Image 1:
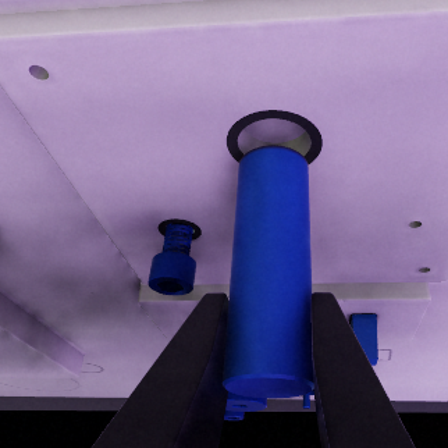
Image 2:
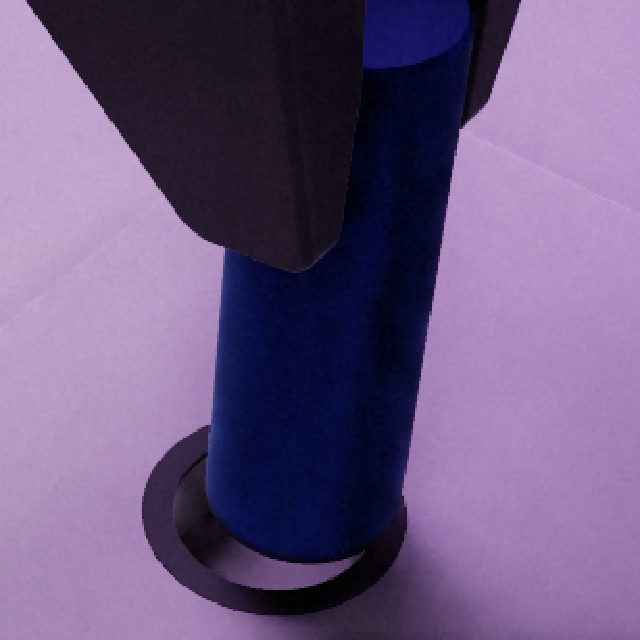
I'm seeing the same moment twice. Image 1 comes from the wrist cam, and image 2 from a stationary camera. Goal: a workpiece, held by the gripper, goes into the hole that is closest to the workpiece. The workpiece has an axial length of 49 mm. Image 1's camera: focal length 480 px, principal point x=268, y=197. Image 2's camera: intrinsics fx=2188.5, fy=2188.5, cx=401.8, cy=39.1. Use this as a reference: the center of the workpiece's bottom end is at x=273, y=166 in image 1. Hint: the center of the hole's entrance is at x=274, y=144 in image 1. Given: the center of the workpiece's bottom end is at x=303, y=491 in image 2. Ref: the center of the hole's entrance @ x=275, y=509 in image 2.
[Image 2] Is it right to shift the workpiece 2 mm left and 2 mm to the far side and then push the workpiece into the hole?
Yes. It's already straight, so go ahead.
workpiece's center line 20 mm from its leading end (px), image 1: x=271, y=242
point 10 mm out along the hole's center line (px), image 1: x=273, y=179
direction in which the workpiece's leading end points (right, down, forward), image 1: [0.02, -0.82, 0.57]
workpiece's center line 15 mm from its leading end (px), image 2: x=319, y=359
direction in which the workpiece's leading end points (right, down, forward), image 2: [-0.11, 0.81, 0.58]
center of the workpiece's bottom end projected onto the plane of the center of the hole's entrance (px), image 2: x=299, y=526
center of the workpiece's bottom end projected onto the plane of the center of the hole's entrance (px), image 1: x=274, y=152
